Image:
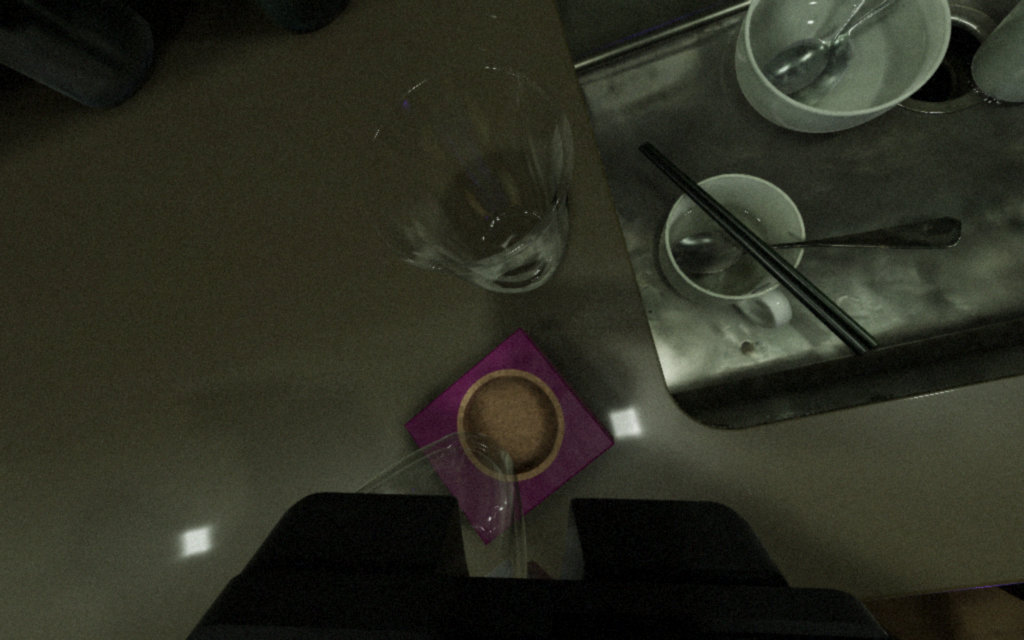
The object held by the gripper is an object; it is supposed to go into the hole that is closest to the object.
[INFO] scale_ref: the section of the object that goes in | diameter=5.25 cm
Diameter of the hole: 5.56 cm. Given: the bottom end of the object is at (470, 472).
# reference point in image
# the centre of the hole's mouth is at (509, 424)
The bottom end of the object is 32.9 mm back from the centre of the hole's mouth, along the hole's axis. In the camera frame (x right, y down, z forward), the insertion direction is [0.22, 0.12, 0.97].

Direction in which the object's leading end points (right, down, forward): [0.16, -0.18, 0.97]
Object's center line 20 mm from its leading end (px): (459, 496)
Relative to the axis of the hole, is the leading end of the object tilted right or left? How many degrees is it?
Left, 3 deg
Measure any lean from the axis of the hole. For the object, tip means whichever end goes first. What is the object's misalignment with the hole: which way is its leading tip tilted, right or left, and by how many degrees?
Left, 3 degrees
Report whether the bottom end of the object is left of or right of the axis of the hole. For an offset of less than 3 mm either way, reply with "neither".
Left
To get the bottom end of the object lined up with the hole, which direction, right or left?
Right
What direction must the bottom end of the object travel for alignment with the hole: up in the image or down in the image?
Up
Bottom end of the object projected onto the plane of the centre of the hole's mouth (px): (488, 458)
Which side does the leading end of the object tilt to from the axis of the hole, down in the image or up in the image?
Up
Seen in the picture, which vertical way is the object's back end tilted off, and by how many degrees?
Down, 18°
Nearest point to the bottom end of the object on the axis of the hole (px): (494, 432)
